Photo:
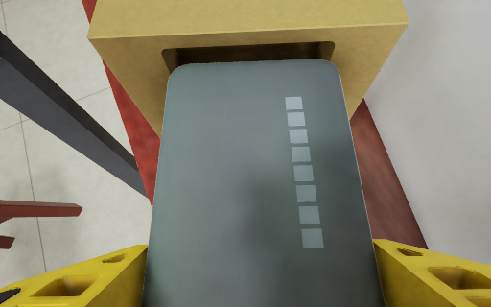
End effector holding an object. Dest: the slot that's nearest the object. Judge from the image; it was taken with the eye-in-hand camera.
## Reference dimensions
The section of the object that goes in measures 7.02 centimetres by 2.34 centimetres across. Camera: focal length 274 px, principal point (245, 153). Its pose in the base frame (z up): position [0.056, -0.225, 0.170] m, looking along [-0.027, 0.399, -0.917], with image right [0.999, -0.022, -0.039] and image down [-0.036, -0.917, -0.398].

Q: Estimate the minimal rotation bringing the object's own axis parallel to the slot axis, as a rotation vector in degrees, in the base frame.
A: [0, 0, 0]
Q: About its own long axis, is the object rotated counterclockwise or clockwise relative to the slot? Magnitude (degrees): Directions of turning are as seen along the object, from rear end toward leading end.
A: clockwise, 0.2 degrees
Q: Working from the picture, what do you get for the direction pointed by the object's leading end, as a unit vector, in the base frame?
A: [0.00, 1.00, -0.01]
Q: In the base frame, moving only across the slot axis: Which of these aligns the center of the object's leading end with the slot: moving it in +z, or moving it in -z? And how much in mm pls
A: +z, 4.7 mm
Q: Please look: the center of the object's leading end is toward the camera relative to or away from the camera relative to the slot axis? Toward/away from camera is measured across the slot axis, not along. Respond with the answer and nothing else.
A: away
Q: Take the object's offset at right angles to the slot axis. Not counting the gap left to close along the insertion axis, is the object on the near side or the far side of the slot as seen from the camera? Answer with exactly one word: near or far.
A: far
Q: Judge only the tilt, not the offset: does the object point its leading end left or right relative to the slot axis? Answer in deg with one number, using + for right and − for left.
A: 0.2
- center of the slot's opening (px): (248, 65)
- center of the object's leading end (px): (252, 77)
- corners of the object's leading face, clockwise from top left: (177, 62), (328, 56), (317, 89), (189, 94)
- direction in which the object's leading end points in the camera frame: [-0.02, -0.91, 0.40]
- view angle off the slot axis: 48.8 degrees
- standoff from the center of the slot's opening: 2.4 mm
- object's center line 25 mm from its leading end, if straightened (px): (254, 125)
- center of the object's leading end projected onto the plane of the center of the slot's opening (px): (252, 72)
